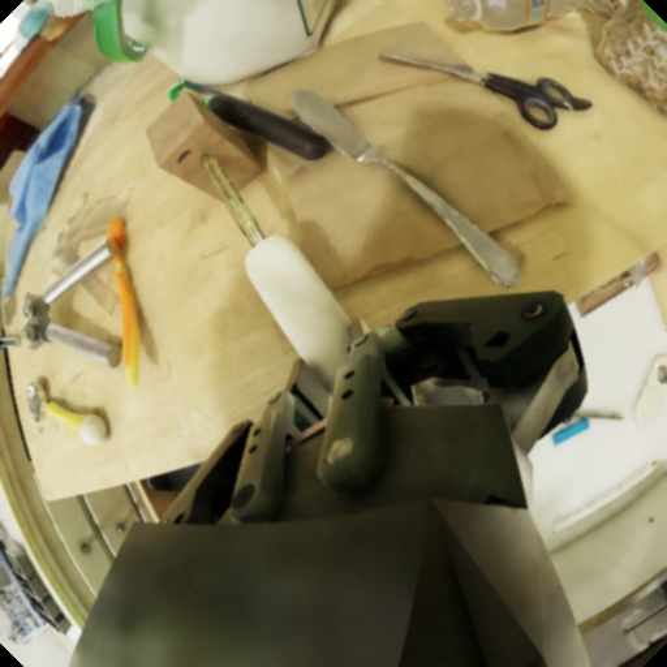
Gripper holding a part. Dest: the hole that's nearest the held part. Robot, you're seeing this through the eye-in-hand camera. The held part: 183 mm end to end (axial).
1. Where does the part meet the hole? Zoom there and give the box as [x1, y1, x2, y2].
[130, 80, 270, 220]
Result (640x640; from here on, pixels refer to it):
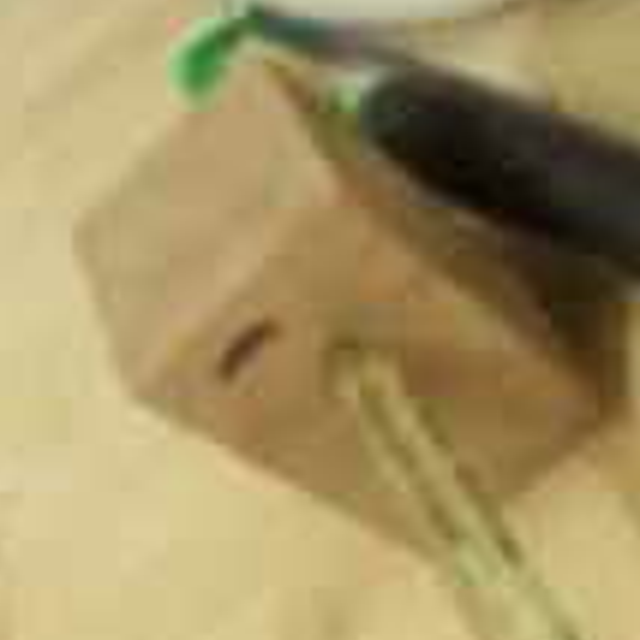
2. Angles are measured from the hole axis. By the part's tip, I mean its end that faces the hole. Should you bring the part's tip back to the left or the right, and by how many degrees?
The right, 4.2°
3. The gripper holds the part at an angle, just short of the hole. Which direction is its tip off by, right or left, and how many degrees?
Left, 4.2 degrees
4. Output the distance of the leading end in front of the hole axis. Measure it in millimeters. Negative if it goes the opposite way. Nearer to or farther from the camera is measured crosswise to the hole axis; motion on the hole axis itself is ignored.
-2.5
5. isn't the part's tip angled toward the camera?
yes
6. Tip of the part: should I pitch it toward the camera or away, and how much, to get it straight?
Away, 11.3°
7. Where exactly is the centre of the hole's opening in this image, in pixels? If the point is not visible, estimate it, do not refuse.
(243, 347)
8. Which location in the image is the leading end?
(326, 338)
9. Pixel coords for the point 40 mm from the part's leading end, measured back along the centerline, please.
(472, 559)
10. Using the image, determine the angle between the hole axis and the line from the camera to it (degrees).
39.5°
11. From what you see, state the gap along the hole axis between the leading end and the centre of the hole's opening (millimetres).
3.5 mm
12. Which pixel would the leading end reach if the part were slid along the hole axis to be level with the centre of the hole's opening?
(318, 323)
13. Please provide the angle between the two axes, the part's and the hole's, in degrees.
12.0°
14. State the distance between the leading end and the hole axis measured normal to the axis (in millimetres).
10.0 mm
